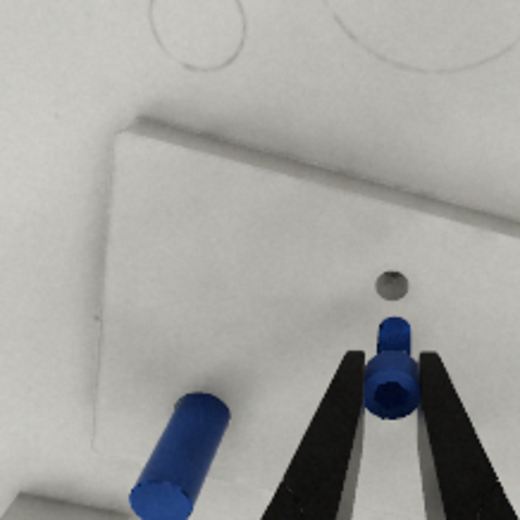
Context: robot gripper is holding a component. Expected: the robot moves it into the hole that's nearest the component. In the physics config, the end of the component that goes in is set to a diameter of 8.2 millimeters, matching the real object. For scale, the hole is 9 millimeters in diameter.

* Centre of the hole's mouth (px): (392, 286)
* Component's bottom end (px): (394, 329)
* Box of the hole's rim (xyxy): [375, 271, 408, 300]
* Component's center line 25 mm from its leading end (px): (391, 386)
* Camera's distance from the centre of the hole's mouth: 17.9 cm
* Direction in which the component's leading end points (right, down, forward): [-0.01, -0.43, 0.90]
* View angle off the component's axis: 29 deg
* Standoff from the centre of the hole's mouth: 18 mm
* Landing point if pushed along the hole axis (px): (397, 295)
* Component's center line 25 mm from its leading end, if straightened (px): (390, 389)
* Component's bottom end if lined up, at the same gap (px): (389, 320)
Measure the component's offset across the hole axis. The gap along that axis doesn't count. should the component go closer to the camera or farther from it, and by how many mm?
closer to the camera, 3 mm
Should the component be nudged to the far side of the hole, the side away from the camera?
No
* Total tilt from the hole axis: 2 deg
